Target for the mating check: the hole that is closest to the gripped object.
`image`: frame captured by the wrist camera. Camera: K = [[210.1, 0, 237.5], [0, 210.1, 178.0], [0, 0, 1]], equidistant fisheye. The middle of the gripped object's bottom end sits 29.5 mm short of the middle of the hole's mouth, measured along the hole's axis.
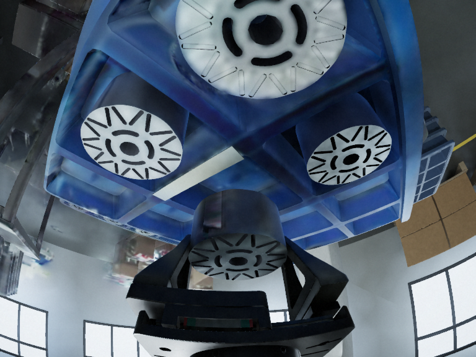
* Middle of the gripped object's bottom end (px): [236, 220]
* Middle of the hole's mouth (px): [239, 200]
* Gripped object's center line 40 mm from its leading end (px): [238, 260]
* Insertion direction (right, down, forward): [-0.04, -0.83, 0.55]
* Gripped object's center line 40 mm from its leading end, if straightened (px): [238, 265]
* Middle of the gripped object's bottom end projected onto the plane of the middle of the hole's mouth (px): [235, 191]

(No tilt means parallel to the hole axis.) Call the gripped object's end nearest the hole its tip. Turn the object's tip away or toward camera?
toward

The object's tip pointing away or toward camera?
away

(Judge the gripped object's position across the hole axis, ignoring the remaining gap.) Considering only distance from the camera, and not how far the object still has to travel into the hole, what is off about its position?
It is too close to the camera
